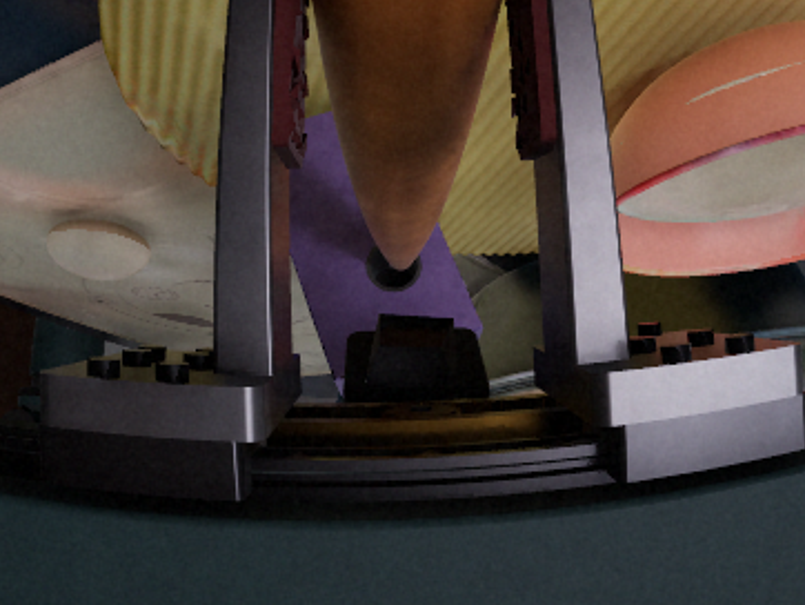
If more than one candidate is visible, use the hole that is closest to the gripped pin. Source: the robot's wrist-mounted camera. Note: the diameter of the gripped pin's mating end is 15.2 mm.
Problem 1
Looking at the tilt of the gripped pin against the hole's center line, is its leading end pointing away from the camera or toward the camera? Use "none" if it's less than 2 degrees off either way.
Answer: away
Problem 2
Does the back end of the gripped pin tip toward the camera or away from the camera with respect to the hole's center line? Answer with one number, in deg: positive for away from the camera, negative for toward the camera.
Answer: -4
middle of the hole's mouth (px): [393, 265]
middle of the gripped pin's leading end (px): [400, 259]
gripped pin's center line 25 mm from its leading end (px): [400, 240]
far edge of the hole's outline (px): [393, 243]
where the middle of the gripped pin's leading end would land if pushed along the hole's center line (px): [400, 267]
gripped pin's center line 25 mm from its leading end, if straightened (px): [400, 234]
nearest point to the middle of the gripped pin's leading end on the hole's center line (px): [393, 256]
